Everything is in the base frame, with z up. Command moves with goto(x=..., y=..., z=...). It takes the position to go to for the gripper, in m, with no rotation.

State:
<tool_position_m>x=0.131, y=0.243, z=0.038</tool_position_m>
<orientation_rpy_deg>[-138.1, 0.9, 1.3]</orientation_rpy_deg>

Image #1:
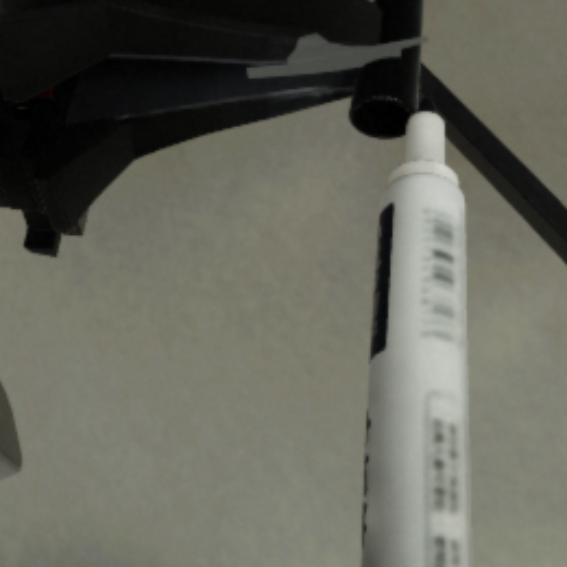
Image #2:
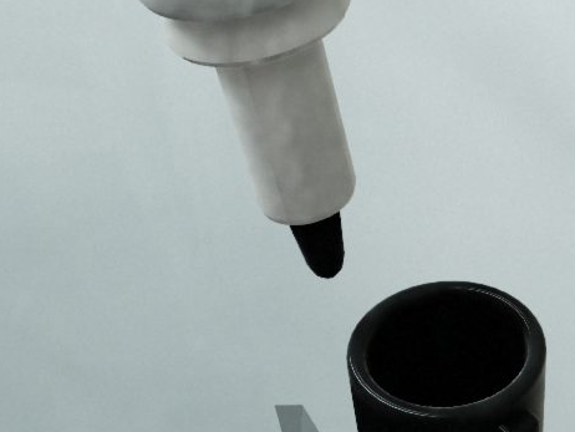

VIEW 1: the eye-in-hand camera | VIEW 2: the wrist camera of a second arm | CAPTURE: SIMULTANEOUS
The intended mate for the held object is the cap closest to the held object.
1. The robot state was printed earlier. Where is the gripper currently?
x=0.131, y=0.243, z=0.038
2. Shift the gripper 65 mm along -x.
goto(x=0.066, y=0.243, z=0.038)
